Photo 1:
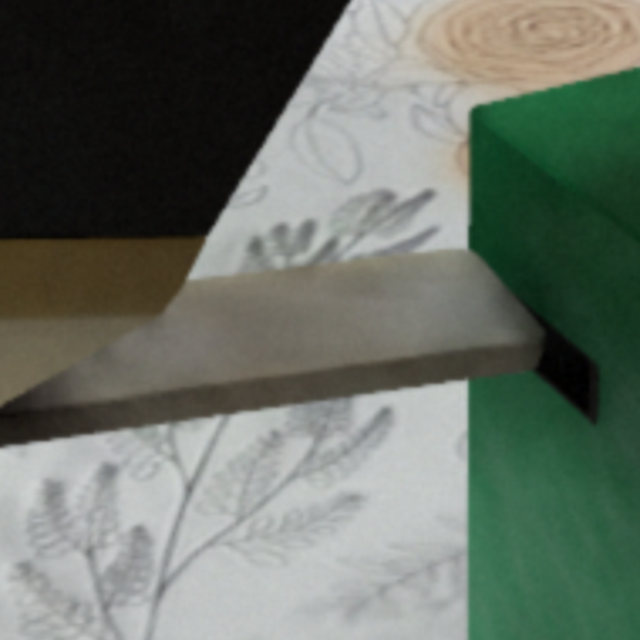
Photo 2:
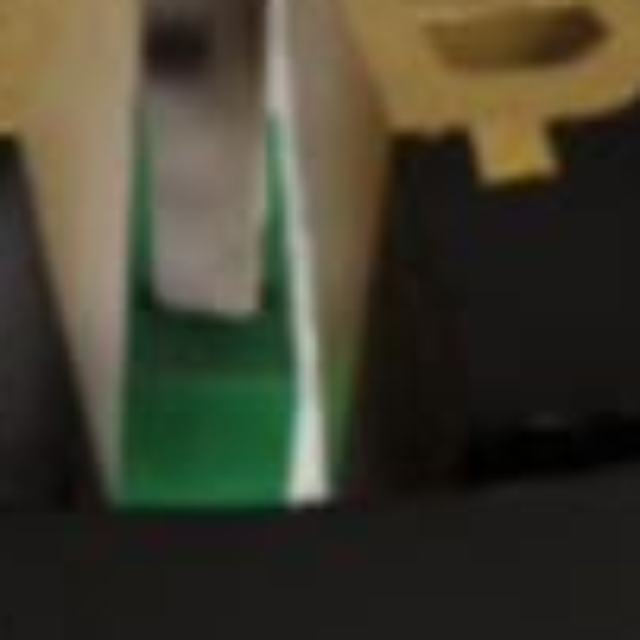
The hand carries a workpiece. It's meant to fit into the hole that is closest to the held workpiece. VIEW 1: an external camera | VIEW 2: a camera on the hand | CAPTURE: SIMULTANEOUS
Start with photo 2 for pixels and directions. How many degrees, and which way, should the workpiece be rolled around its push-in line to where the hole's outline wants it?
9° counterclockwise.
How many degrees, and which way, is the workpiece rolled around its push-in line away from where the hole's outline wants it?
9° clockwise.
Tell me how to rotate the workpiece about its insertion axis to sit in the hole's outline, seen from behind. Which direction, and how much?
Counterclockwise, 9 degrees
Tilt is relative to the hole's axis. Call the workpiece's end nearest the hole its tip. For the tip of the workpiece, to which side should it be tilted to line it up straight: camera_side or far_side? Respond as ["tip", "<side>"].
["tip", "camera_side"]
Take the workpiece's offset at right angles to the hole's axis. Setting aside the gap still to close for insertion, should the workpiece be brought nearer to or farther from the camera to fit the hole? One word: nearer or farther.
farther
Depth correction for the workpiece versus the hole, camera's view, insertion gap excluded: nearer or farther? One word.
farther
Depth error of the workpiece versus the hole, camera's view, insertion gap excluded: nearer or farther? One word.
nearer
